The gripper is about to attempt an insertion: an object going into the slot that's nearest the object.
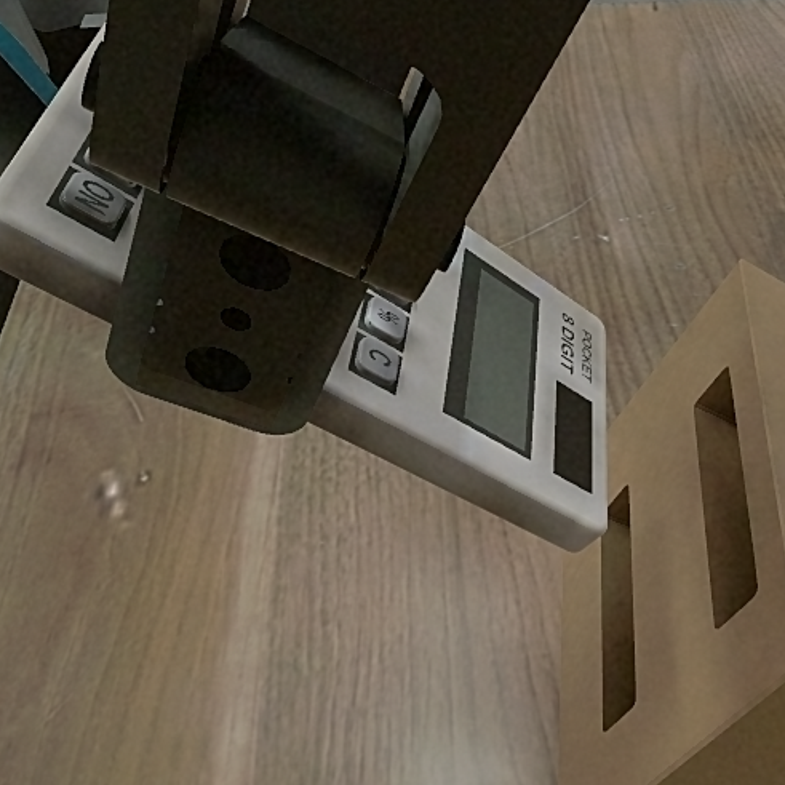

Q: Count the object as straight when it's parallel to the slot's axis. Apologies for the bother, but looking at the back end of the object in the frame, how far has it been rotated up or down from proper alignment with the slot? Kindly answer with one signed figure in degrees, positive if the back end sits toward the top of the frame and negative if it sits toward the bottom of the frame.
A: +8°
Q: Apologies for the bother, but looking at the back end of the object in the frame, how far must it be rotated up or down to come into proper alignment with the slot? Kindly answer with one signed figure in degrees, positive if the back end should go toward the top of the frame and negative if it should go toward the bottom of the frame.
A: -8°
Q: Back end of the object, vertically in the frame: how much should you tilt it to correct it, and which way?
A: 8°, down
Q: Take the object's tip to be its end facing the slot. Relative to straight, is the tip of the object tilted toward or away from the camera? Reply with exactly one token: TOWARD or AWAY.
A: AWAY
